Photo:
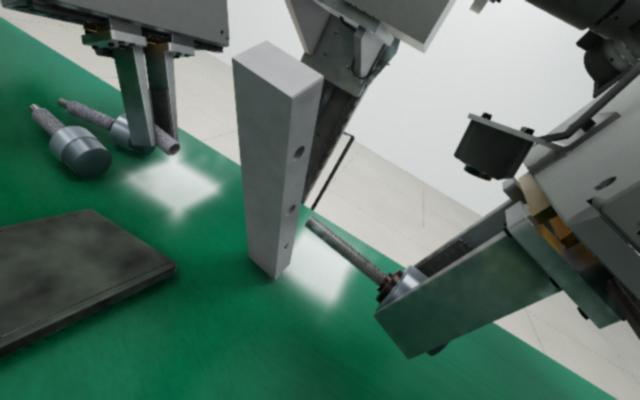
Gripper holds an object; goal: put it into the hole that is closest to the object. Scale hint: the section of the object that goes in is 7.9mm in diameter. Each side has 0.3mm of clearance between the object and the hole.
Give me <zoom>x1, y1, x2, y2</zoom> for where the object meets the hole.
<zoom>260, 170, 360, 270</zoom>
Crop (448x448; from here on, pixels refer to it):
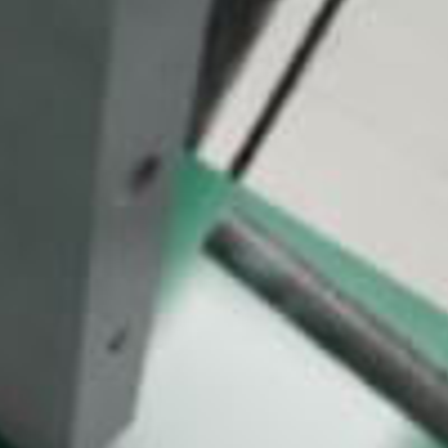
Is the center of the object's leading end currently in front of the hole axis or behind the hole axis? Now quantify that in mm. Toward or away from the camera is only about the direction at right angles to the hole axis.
6.8 mm in front
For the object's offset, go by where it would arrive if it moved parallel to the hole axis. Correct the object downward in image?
Yes
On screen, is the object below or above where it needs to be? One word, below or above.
above
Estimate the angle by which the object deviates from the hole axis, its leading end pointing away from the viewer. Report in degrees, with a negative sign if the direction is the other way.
1
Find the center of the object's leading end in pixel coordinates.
(221, 229)
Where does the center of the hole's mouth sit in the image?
(138, 180)
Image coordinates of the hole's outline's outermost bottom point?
(118, 206)
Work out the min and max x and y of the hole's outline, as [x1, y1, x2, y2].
[116, 155, 159, 206]
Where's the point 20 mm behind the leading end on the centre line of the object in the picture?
(341, 326)
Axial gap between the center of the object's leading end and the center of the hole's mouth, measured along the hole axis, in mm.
15.0 mm
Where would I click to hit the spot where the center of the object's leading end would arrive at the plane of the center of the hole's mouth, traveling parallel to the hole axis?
(134, 161)
